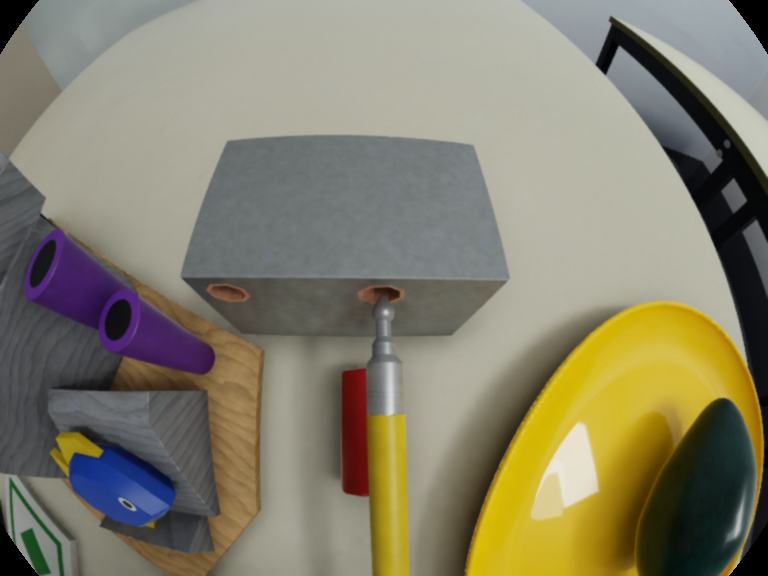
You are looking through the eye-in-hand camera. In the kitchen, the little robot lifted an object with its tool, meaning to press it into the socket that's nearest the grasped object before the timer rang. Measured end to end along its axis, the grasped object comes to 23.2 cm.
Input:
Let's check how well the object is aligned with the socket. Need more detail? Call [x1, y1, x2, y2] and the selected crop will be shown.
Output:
[320, 260, 440, 380]
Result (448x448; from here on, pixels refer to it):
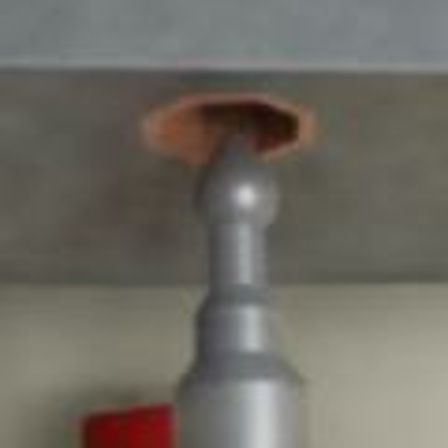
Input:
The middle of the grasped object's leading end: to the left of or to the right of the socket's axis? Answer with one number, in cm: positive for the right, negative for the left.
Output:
0.04
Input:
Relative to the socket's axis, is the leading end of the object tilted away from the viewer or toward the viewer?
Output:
toward
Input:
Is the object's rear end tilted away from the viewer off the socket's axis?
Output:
yes
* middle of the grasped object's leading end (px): (233, 136)
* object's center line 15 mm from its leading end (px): (239, 348)
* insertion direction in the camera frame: [-0.03, -0.91, 0.41]
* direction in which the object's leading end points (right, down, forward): [-0.03, -0.93, 0.36]
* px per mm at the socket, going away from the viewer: 5.5
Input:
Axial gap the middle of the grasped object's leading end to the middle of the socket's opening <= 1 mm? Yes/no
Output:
yes
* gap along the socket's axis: 0.06 cm
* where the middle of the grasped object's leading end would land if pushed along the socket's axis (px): (233, 128)
